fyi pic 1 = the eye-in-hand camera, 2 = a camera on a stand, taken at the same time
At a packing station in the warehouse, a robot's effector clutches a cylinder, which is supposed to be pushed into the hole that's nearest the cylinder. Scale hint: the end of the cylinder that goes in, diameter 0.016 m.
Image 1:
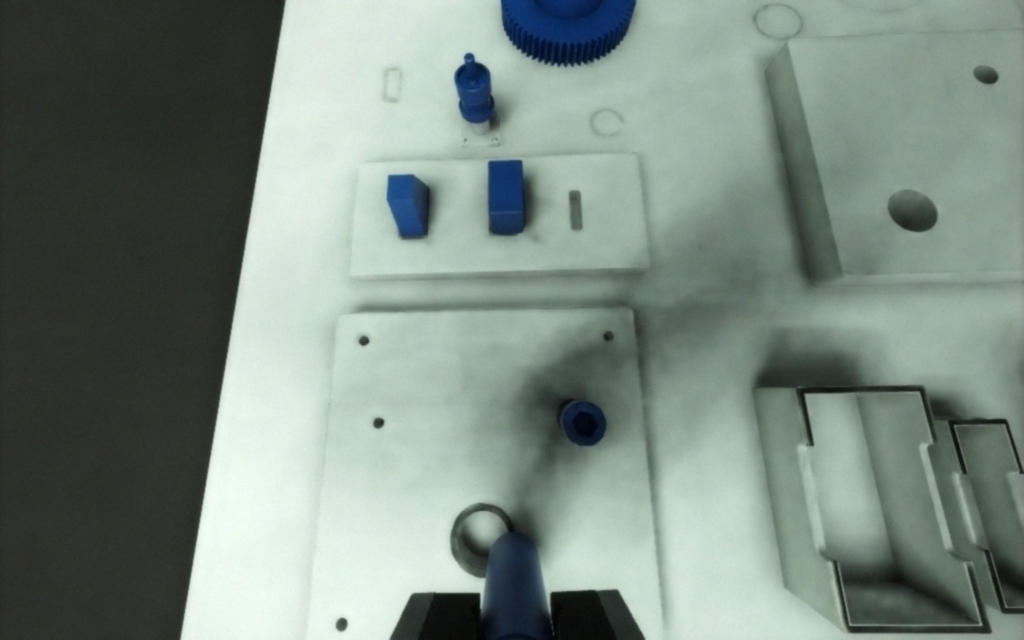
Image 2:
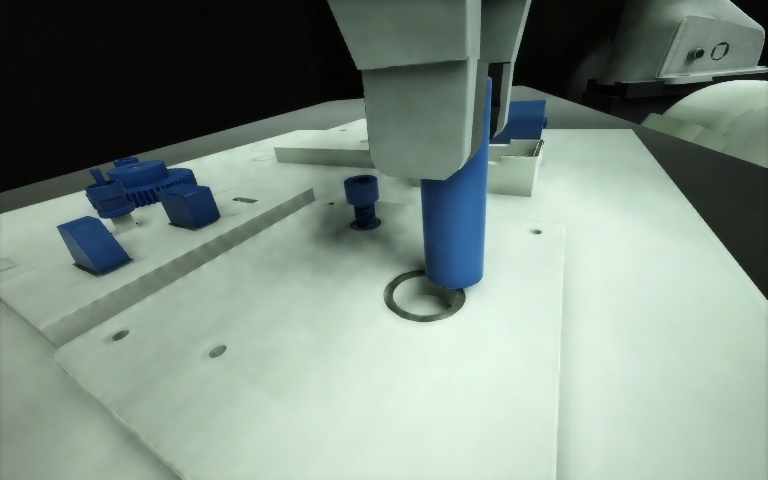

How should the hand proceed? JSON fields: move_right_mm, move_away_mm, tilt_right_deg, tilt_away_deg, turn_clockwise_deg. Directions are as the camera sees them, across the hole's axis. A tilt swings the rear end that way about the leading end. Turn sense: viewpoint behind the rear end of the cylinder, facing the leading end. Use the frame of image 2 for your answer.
{"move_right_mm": -8.1, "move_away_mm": -7.7, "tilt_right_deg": 1, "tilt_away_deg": -2, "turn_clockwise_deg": 0}
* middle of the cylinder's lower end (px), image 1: [513, 559]
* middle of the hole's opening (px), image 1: [483, 539]
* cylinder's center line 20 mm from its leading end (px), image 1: [514, 595]
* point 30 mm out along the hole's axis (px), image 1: [468, 597]
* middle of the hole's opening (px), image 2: [424, 292]
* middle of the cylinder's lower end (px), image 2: [453, 273]
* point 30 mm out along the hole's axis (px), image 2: [421, 187]
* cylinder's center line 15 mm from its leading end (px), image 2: [453, 225]
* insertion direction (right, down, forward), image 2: [0.09, 0.87, 0.49]
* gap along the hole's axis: 1.2 mm
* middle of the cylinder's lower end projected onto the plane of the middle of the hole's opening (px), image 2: [453, 276]
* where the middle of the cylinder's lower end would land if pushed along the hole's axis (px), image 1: [513, 557]
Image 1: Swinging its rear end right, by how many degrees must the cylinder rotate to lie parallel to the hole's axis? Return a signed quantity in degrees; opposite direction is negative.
-1
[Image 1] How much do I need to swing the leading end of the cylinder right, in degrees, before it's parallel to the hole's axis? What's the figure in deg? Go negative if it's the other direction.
1
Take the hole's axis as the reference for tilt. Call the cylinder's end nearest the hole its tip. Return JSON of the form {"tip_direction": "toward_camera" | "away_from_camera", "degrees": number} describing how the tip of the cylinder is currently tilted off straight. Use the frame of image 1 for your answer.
{"tip_direction": "away_from_camera", "degrees": 2}
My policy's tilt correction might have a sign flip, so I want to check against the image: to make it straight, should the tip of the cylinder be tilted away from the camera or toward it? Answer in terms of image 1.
The tip should be tilted toward the camera.
